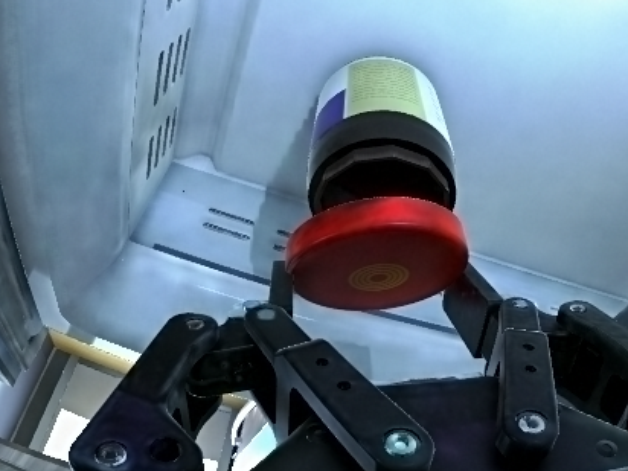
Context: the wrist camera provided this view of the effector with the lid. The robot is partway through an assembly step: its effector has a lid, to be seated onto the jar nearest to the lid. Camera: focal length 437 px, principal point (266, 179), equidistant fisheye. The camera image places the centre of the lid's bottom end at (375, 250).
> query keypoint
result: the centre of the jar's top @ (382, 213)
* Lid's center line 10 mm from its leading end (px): (378, 275)
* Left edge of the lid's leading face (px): (286, 257)
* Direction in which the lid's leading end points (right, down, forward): [0.04, -0.78, 0.63]
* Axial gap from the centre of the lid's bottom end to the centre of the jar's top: 27.6 mm
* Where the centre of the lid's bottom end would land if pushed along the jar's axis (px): (376, 198)
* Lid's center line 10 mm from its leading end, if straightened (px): (375, 272)
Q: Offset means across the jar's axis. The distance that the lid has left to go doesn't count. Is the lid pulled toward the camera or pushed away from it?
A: pulled
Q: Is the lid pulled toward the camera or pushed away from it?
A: pulled
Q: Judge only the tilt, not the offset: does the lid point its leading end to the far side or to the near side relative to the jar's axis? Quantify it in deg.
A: Near side, 13 deg
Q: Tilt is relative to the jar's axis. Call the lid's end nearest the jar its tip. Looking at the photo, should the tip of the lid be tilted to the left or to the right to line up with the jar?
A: To the right.
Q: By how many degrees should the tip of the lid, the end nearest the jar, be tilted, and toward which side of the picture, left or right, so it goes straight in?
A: 6° to the right
